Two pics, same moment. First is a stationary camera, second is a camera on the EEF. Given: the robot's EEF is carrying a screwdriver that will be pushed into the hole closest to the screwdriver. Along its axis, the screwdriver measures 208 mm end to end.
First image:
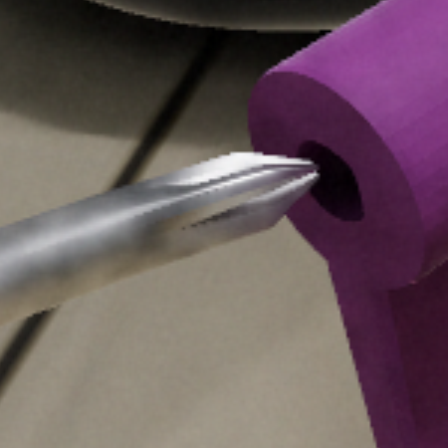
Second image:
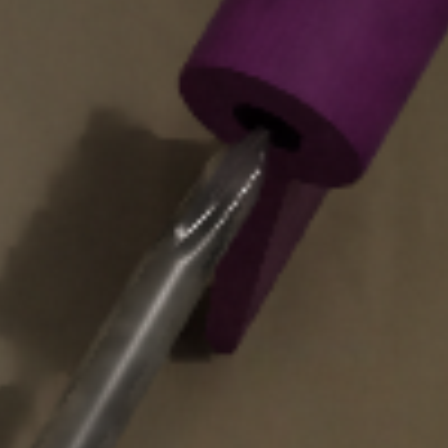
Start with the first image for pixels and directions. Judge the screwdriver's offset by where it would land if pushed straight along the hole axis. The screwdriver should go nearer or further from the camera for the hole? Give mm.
Further, 1 mm.
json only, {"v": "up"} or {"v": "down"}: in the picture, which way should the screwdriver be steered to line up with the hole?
{"v": "down"}
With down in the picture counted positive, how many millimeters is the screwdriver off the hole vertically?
-1 mm
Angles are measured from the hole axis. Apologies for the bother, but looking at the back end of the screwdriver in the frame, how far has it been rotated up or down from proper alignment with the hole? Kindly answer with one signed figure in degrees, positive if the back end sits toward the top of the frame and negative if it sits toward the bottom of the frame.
+10°
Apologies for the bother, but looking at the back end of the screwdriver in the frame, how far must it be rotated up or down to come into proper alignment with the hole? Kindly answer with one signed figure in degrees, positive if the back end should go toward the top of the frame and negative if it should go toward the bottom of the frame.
-10°
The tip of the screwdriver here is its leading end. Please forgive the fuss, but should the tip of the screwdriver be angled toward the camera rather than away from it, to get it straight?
Yes
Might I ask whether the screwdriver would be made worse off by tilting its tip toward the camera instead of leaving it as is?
No
